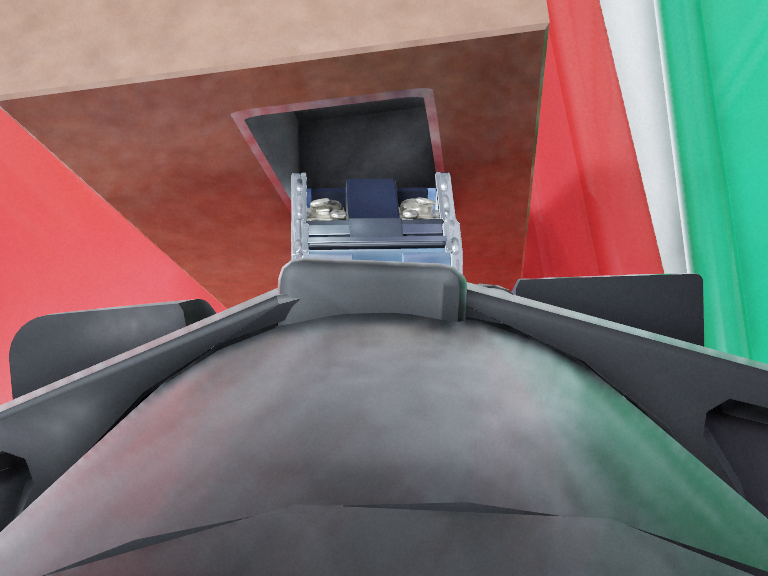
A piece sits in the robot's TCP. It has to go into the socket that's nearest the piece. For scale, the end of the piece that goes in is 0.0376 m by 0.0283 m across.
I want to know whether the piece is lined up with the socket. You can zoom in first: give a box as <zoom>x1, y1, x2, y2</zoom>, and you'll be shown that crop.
<zoom>130, 0, 500, 370</zoom>
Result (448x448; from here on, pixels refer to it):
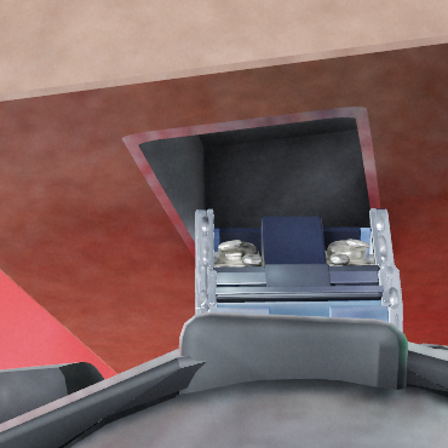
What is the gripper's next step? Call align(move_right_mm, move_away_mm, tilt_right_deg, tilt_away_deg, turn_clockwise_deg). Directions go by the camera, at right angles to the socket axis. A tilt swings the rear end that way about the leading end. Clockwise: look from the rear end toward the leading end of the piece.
align(-2.1, -10.2, 0, 4, -13)
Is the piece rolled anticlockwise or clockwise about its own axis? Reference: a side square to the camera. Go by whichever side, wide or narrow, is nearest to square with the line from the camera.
clockwise
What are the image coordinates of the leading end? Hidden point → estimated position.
(286, 257)
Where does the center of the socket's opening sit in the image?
(270, 198)
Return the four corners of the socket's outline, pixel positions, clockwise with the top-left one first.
(135, 142), (355, 115), (375, 243), (205, 261)
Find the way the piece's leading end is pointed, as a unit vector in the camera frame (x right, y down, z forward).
[-0.06, -0.92, 0.39]
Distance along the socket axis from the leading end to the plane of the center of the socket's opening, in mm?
5.1 mm
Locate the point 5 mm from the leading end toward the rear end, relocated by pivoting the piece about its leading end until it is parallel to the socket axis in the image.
(287, 285)
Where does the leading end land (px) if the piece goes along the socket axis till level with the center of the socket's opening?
(284, 228)
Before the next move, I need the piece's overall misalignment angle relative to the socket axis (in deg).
3.5 deg
